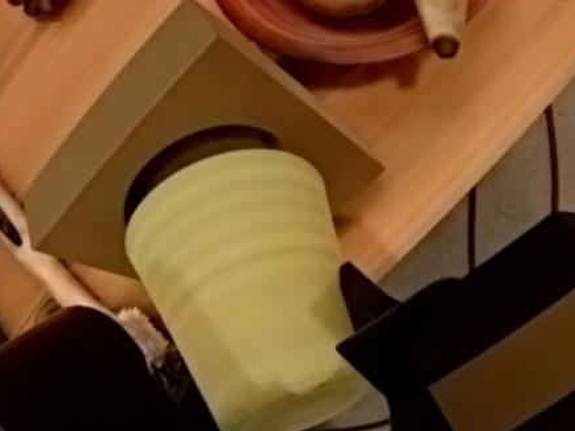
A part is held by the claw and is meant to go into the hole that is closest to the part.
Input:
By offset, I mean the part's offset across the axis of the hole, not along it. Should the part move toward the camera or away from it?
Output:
away
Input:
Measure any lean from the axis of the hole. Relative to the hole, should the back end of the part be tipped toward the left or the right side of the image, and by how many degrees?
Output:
Toward the right side, 4.5 degrees
